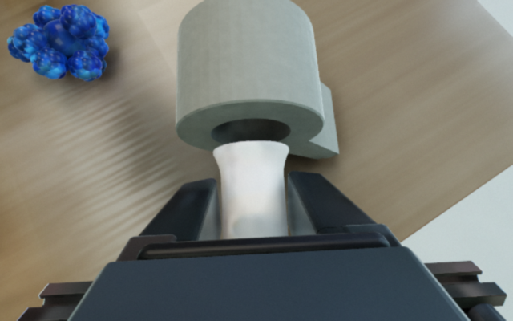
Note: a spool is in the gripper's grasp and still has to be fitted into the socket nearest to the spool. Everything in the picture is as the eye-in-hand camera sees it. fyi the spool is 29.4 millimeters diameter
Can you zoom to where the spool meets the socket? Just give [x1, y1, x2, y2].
[120, 90, 330, 300]
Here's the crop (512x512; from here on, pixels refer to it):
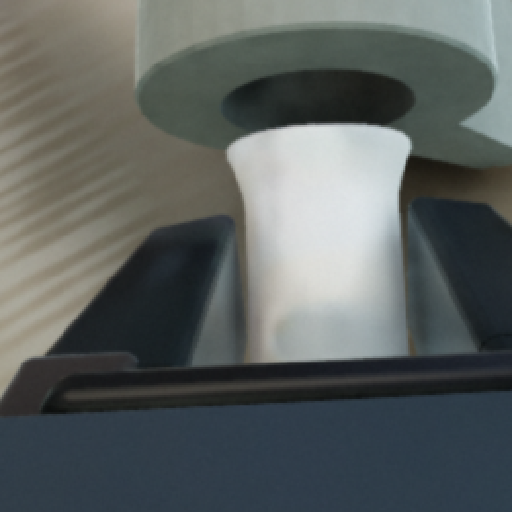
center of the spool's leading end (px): (318, 146)
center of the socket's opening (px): (318, 108)
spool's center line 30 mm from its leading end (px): (328, 338)
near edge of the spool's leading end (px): (317, 123)
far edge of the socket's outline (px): (319, 137)
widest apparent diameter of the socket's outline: 195 px
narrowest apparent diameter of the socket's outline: 67 px
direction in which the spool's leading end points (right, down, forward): [-0.05, -0.98, 0.18]
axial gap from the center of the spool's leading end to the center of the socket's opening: 0.0072 m
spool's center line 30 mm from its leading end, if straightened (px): (328, 339)
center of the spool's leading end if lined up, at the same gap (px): (320, 149)
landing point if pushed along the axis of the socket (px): (316, 104)
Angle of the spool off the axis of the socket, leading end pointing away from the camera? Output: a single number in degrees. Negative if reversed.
-4
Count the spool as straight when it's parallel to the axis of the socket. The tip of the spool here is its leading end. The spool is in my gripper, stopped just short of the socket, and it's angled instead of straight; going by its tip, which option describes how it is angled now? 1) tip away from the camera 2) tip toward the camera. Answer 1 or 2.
2
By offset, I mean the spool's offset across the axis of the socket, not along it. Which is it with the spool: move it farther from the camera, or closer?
Move it farther from the camera, 1.8 mm.
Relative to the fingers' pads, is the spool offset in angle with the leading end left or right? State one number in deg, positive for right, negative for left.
0
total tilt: 4°
